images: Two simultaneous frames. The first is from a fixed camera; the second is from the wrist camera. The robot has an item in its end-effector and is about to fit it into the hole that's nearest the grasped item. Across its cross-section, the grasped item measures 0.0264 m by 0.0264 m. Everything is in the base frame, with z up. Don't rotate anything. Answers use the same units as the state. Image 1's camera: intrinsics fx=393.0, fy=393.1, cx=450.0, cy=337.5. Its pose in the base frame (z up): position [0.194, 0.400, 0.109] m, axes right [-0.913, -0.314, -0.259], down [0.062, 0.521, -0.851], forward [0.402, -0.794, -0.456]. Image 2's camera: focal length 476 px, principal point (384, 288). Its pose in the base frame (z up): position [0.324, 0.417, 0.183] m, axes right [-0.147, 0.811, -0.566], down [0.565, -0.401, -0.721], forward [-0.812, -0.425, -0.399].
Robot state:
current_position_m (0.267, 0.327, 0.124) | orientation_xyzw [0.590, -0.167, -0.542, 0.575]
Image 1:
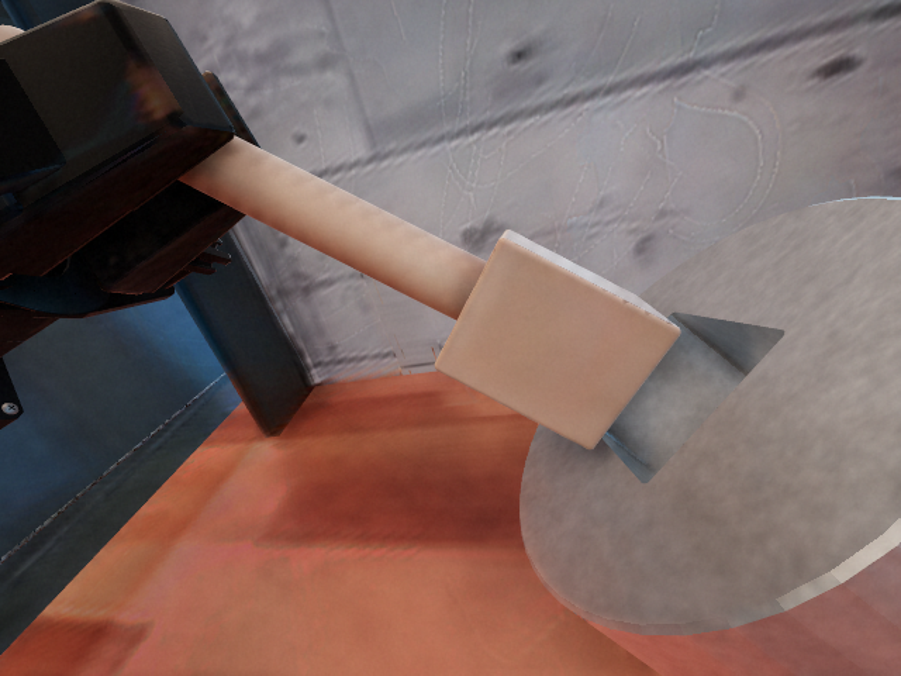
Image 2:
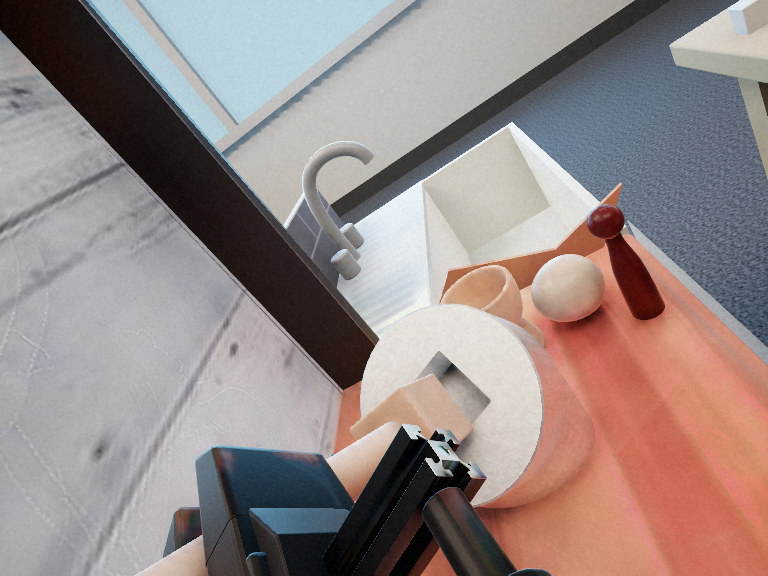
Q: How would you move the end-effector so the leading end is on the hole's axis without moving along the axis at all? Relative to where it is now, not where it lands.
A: (-0.004, 0.005, 0.003)
